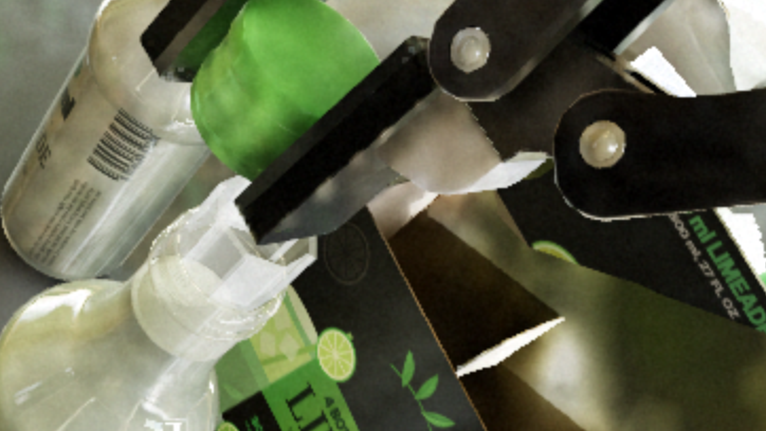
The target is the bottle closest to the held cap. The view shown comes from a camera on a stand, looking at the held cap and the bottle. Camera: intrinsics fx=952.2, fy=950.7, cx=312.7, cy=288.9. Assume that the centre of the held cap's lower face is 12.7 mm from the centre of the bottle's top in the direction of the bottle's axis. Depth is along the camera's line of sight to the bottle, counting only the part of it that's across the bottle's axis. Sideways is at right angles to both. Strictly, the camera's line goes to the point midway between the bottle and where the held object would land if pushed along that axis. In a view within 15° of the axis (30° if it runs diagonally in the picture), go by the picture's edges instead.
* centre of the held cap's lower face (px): (260, 125)
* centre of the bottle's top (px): (268, 221)
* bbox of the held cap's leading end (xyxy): [188, 61, 327, 192]
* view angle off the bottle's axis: 47°
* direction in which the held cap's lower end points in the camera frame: [-0.53, 0.48, 0.70]
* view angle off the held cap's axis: 50°
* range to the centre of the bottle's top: 15.9 cm
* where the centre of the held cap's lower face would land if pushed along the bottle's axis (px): (222, 170)

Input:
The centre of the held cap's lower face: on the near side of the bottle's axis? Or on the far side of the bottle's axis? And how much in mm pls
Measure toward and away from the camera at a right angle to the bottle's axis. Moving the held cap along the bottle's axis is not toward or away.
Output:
far side, 1.7 mm

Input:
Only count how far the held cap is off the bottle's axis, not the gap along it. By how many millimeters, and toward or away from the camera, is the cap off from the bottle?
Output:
1.7 mm away from the camera.

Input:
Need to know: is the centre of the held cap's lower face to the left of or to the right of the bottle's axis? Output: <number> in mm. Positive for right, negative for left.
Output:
-11.3
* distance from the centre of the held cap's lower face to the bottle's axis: 11.4 mm
